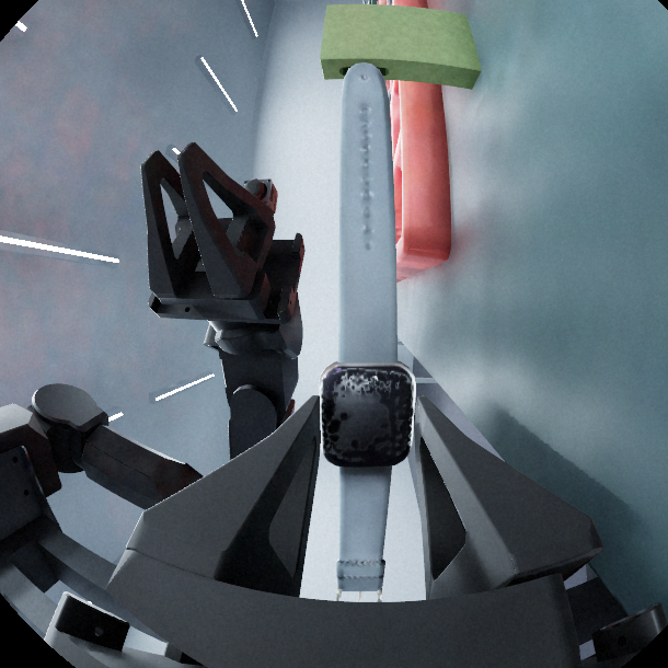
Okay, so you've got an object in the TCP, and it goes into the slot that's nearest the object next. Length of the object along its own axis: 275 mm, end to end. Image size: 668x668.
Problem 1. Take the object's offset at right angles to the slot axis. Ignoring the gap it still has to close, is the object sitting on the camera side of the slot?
Yes

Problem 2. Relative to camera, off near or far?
Near

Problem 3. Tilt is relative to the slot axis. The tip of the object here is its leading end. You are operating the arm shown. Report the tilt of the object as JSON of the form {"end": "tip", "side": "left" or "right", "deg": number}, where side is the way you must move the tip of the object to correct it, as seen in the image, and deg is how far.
{"end": "tip", "side": "right", "deg": 1.5}
